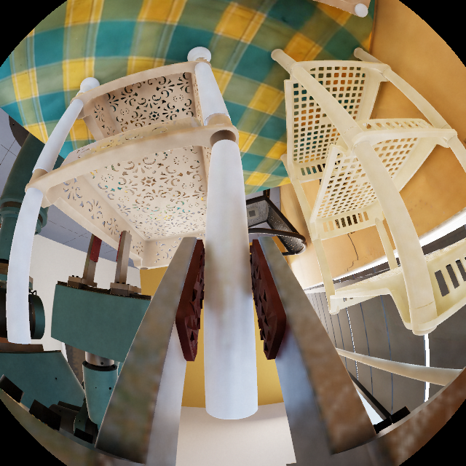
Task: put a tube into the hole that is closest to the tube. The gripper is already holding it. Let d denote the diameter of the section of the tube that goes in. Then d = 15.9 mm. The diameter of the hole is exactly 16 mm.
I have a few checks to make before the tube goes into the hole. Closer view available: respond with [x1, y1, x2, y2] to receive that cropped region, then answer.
[160, 100, 310, 250]
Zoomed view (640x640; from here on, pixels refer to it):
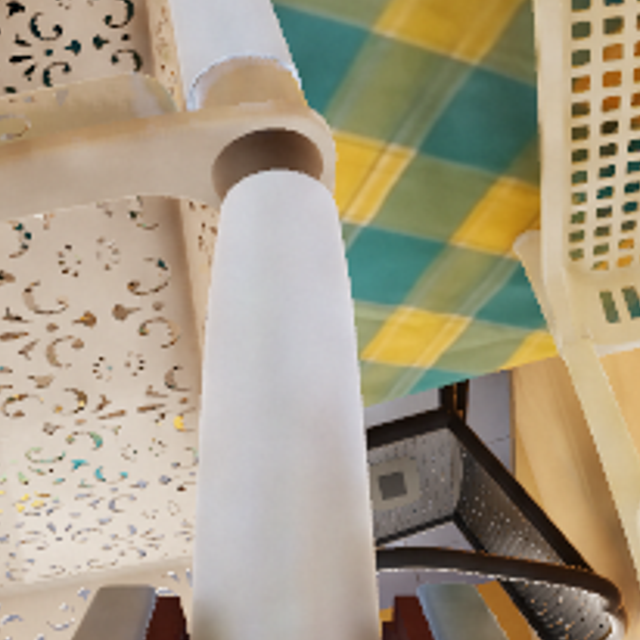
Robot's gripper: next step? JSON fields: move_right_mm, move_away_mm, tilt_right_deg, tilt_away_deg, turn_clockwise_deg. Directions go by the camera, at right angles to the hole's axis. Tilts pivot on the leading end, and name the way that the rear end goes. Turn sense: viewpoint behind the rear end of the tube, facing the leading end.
{"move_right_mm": -0.2, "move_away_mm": 3.9, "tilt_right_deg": 8, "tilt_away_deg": 6, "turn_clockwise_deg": 0}
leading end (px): (278, 213)
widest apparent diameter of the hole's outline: 114 px
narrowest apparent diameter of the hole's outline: 82 px
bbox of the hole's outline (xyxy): [210, 127, 322, 211]
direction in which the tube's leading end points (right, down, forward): [-0.03, -0.89, 0.45]
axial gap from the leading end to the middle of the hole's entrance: 13.2 mm
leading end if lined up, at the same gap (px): (282, 233)
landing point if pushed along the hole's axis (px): (263, 151)
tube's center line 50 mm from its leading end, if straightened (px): (361, 563)
